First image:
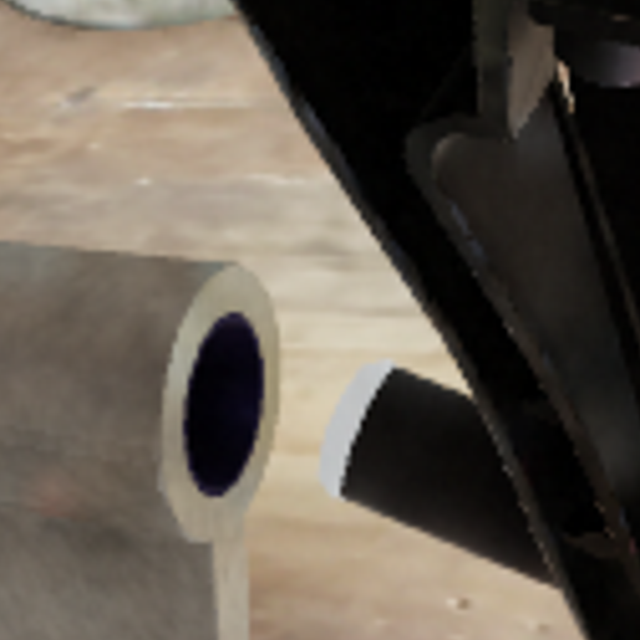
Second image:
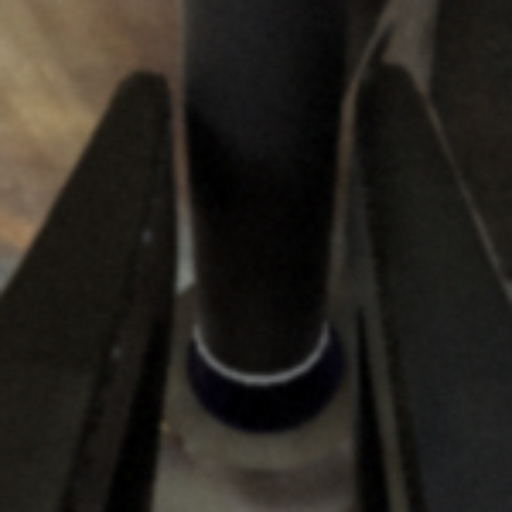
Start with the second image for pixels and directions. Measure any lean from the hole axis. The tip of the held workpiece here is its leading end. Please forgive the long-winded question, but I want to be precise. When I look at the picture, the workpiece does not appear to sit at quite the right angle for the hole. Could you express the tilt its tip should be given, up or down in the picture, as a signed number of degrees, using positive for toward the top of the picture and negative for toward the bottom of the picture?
+16.3°
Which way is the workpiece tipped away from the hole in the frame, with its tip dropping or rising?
dropping
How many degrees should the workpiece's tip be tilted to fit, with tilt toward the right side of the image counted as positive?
3.9°
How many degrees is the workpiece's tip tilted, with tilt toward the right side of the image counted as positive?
-3.9°
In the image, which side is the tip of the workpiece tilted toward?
Left
